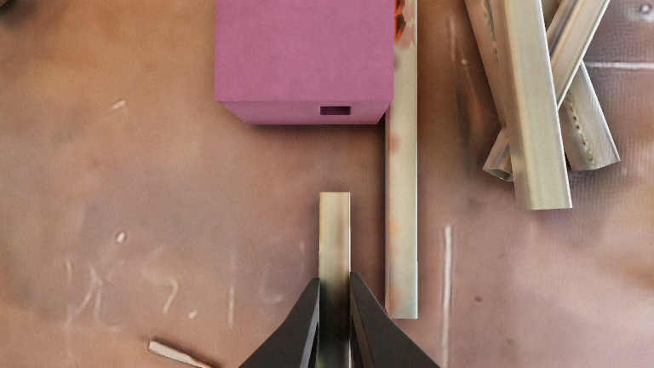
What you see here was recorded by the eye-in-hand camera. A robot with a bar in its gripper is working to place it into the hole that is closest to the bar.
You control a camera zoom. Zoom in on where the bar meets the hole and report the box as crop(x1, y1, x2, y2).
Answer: crop(200, 60, 420, 280)
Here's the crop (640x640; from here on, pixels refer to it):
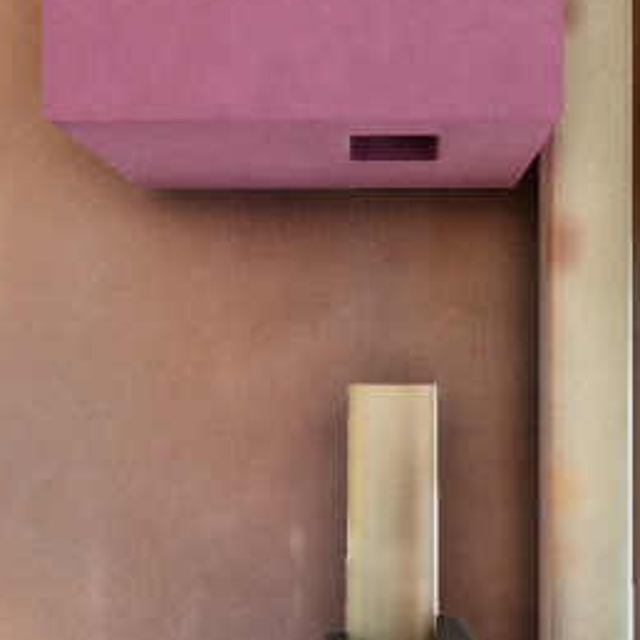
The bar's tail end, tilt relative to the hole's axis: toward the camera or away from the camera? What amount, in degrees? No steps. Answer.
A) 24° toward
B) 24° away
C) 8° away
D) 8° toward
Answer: D
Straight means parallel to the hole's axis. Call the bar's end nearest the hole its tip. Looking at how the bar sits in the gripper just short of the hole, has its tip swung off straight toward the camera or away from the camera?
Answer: Its tip has swung 8° away from the camera.
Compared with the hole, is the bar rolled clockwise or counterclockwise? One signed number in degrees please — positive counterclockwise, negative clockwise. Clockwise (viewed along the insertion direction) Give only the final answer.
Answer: 1
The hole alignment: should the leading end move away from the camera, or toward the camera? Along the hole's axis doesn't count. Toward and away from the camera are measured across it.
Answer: toward
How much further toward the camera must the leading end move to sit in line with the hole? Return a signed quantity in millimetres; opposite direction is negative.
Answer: 5.7
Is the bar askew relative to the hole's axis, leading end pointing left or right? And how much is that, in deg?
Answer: 0°
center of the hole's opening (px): [393, 148]
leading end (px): [393, 389]
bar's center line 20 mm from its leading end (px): [393, 534]
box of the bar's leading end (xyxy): [348, 384, 438, 394]
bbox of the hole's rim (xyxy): [344, 134, 444, 160]
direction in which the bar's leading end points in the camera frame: [0.01, -0.99, 0.15]
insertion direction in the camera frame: [0.00, -1.00, 0.01]
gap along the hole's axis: 32.7 mm
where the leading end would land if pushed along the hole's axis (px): [394, 159]
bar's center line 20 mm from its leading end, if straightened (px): [393, 531]
